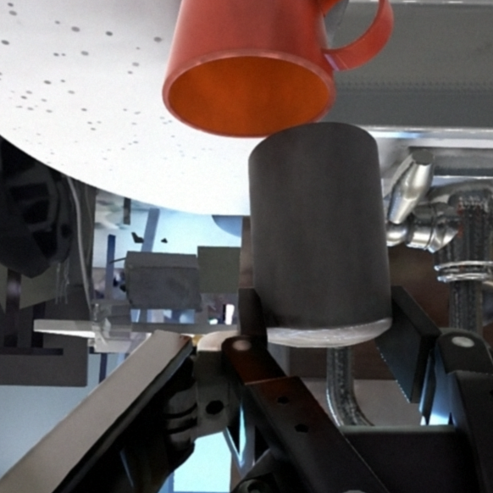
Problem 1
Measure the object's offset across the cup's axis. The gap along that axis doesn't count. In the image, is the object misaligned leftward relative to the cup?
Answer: No

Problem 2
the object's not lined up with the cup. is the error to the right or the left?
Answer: to the right

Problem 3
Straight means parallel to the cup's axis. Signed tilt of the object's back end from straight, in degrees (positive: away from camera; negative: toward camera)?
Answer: -7°

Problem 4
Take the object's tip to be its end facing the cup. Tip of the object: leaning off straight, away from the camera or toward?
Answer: Away

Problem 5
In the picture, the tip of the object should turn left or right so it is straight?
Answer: right

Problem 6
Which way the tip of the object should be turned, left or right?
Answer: It should be turned to the right.

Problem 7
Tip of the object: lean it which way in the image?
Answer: Right

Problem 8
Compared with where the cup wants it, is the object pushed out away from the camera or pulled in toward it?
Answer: Pushed out
